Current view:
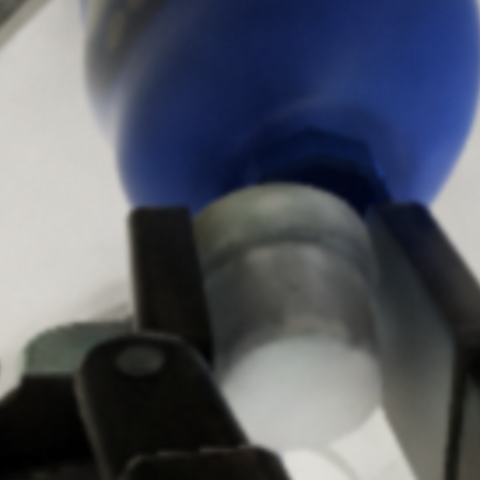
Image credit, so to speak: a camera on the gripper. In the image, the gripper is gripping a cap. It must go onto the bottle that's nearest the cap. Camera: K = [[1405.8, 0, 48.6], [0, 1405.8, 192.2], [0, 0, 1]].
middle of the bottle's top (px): [318, 222]
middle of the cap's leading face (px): [269, 259]
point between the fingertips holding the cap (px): [273, 277]
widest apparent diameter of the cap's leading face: 201 px
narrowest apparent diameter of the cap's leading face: 150 px
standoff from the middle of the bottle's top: 2 mm
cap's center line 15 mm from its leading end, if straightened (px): [285, 330]
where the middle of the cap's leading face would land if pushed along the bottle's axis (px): [267, 249]
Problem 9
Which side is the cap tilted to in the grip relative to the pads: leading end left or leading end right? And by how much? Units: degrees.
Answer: 0.5 degrees left
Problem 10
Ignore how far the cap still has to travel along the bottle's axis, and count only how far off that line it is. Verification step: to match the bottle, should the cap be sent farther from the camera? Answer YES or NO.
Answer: NO
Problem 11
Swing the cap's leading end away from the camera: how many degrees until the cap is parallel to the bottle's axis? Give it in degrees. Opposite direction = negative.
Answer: 7.2
